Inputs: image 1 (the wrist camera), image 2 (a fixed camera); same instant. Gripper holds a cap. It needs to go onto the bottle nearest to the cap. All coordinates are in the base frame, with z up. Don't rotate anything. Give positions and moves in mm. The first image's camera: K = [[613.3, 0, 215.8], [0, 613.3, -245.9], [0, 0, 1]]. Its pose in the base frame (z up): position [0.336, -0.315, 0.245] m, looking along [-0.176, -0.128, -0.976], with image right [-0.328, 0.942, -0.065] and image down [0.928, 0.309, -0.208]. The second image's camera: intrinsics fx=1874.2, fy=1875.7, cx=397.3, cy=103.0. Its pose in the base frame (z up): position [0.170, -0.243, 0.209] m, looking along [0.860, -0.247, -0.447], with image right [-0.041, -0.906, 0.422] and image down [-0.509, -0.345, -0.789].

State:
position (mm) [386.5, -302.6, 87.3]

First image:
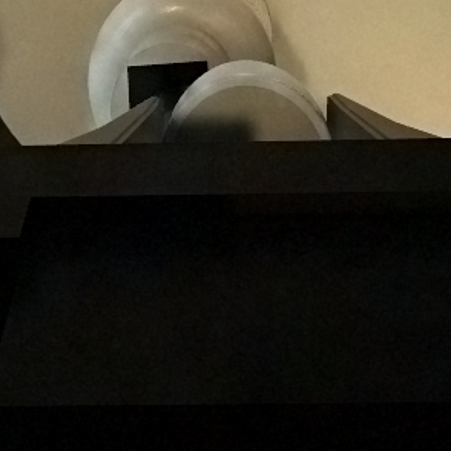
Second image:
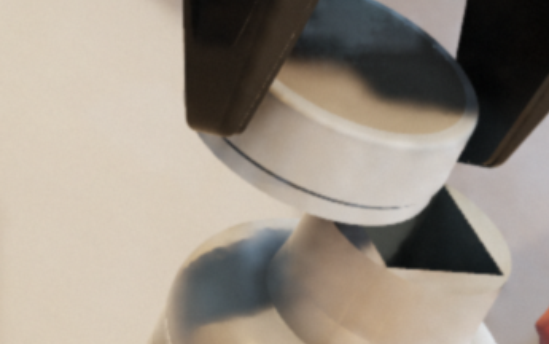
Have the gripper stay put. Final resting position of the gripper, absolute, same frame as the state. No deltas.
[386.5, -302.6, 87.3]

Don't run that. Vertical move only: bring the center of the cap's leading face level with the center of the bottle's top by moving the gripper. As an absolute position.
[386.5, -302.6, 78.8]
